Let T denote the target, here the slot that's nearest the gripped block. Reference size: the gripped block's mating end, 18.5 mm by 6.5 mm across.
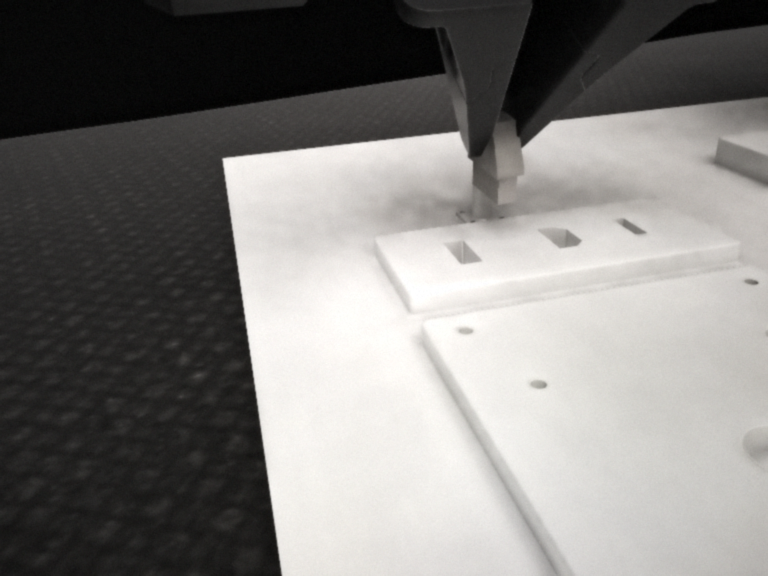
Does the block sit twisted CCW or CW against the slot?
It sits twisted 6° CCW.

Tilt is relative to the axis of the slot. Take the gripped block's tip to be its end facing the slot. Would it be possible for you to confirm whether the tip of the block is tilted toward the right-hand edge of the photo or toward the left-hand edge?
It is tilted toward the left-hand edge.

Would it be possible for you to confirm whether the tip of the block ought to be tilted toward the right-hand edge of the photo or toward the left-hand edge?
It ought to be tilted toward the right-hand edge.

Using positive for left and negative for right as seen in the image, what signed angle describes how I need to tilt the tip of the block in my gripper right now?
-2°

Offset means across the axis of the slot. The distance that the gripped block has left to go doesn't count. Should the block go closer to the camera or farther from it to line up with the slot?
Closer

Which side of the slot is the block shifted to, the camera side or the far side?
The far side, 4.3 mm.

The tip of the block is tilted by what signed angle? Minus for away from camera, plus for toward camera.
-5°

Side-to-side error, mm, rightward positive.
10.2 mm

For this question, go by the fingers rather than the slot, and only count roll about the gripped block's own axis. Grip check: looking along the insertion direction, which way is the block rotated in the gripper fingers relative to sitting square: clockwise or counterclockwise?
Counterclockwise

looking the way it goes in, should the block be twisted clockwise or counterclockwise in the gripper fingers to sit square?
clockwise

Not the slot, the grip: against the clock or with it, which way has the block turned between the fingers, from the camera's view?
against
